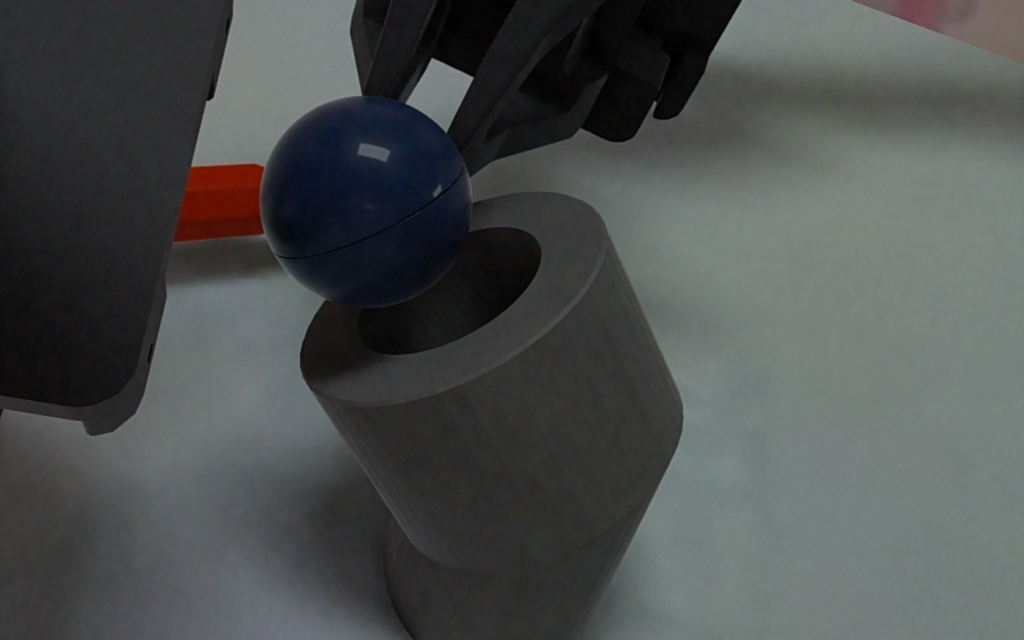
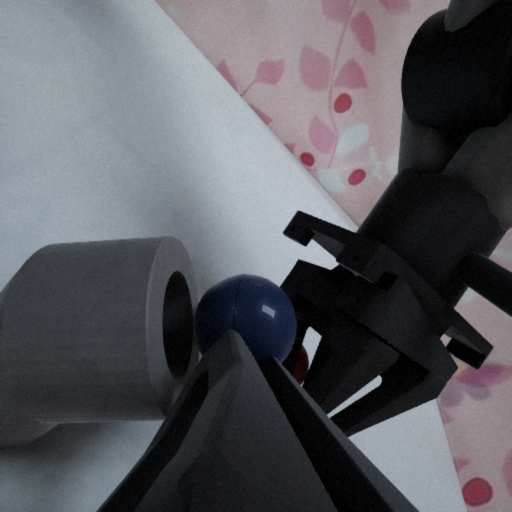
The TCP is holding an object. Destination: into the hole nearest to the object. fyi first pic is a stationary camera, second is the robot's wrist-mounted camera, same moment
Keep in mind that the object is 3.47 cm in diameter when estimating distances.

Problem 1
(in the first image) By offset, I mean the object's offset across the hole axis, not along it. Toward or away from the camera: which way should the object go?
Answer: Away from the camera
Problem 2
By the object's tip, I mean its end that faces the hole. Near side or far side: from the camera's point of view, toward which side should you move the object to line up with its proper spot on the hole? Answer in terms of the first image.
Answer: Far side
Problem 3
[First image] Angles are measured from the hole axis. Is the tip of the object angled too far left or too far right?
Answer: Too far left
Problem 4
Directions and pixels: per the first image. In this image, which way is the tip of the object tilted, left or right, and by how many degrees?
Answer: Left, 3 degrees
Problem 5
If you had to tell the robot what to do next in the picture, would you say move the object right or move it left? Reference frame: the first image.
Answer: I'd say move it right.
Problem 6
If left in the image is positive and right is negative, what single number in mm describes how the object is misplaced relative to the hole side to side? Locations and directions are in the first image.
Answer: +6 mm
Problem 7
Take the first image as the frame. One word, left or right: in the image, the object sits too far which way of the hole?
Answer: left
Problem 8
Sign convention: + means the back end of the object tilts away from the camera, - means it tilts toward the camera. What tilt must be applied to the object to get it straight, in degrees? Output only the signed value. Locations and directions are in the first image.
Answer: -6
